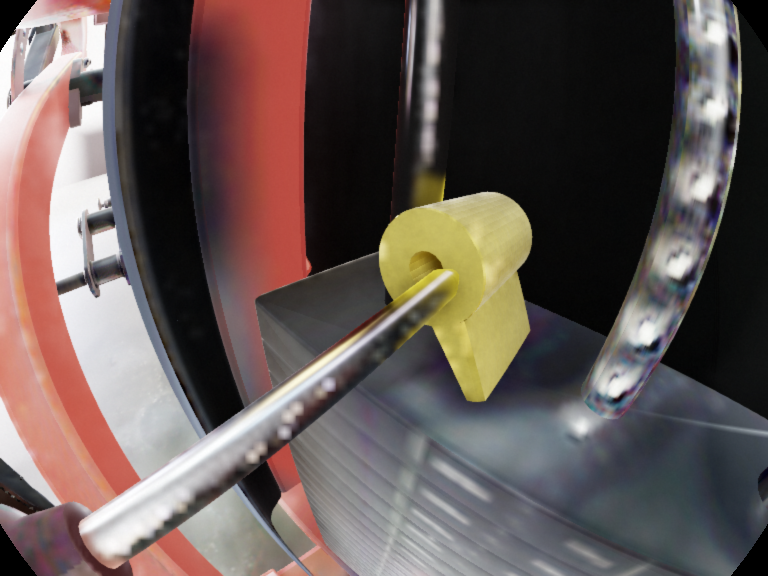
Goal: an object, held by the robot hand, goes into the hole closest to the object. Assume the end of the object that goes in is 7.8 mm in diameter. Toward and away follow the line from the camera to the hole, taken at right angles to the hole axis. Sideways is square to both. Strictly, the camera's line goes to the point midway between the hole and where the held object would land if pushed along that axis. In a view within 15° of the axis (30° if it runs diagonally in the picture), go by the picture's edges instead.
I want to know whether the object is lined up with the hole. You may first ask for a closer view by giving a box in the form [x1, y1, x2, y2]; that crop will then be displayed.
[380, 210, 530, 360]
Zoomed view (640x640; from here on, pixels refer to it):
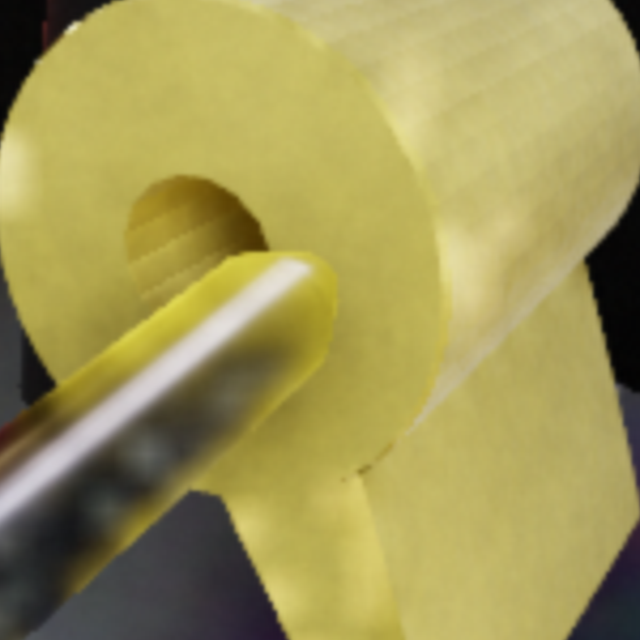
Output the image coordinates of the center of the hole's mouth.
[196, 260]
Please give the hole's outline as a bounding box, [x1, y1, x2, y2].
[124, 175, 273, 341]
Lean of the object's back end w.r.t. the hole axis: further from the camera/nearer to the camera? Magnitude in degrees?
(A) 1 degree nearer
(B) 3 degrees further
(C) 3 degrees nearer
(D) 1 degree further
B
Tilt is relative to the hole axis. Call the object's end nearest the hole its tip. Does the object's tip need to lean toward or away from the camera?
It needs to lean away from the camera.
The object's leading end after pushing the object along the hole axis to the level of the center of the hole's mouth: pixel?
[317, 277]
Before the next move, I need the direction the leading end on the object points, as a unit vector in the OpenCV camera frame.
[0.62, -0.42, 0.66]
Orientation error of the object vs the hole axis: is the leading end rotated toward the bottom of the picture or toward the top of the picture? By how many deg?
Up, 4 degrees
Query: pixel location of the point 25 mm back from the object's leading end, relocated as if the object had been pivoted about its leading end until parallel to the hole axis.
[44, 456]
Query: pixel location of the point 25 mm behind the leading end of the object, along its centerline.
[51, 498]
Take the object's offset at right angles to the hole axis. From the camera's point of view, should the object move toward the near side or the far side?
Toward the far side.
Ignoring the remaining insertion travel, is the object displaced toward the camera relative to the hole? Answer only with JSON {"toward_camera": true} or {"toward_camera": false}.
{"toward_camera": true}
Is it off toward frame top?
No
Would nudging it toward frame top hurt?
No
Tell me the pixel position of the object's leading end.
[308, 283]
